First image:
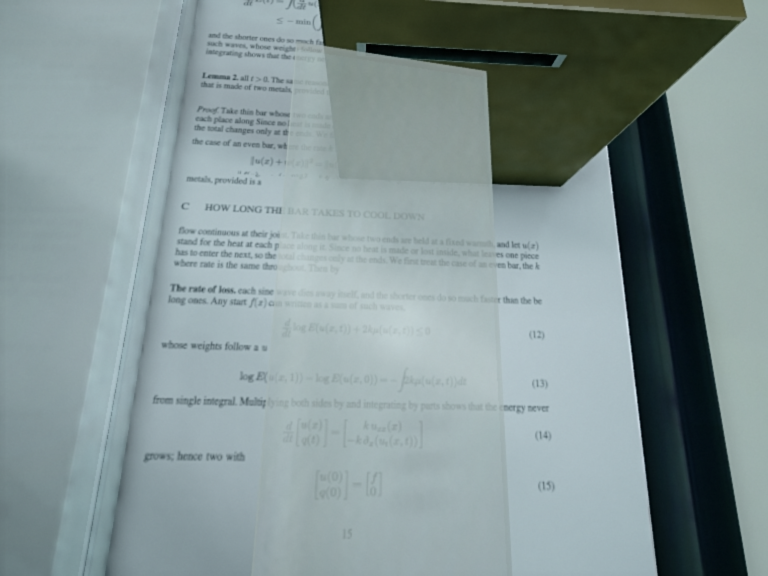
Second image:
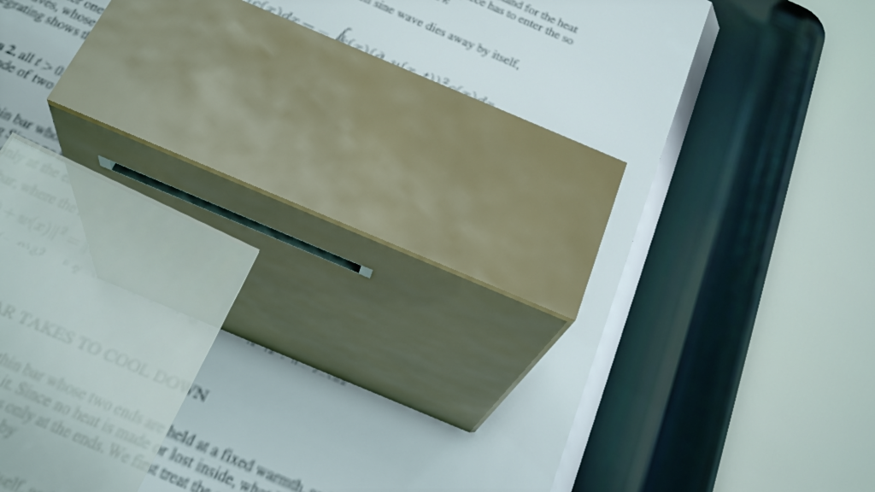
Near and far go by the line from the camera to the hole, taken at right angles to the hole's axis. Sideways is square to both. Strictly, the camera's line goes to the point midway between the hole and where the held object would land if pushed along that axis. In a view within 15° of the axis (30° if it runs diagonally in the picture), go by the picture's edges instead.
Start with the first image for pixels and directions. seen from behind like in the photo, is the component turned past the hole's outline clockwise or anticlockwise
clockwise
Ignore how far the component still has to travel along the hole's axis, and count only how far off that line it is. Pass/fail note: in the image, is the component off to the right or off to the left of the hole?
Off to the left
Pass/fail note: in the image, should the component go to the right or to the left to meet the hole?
To the right
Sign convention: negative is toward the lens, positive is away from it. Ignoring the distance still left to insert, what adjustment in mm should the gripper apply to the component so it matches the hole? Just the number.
4
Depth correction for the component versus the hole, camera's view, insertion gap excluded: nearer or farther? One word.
farther
